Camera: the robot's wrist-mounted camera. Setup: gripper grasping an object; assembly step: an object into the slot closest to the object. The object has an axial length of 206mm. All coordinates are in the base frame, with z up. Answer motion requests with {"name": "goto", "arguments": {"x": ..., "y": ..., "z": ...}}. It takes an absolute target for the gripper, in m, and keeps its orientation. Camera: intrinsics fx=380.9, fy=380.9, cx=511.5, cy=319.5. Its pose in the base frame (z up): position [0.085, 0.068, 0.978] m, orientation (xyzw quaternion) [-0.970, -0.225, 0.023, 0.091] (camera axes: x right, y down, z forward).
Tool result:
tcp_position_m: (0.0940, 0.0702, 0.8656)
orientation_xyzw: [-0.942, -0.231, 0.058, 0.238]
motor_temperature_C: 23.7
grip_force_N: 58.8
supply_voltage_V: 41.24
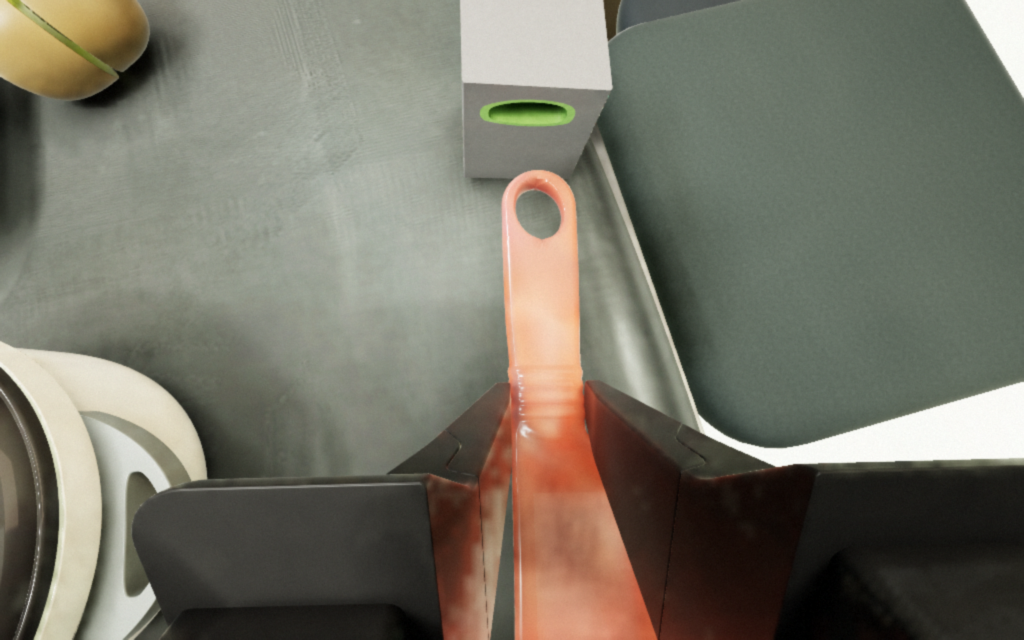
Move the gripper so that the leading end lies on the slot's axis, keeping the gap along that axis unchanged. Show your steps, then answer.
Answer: Now at (0.0940, 0.0702, 0.8656)
Move by (-0.0019, -0.0010, 0.0036)
x: 0.0940 - 0.0019 = 0.0921
y: 0.0702 - 0.0010 = 0.0692
z: 0.8656 + 0.0036 = 0.8692
=> {"name": "goto", "arguments": {"x": 0.0921, "y": 0.0692, "z": 0.8692}}

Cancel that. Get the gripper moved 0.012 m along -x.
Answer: {"name": "goto", "arguments": {"x": 0.0820, "y": 0.0702, "z": 0.8656}}
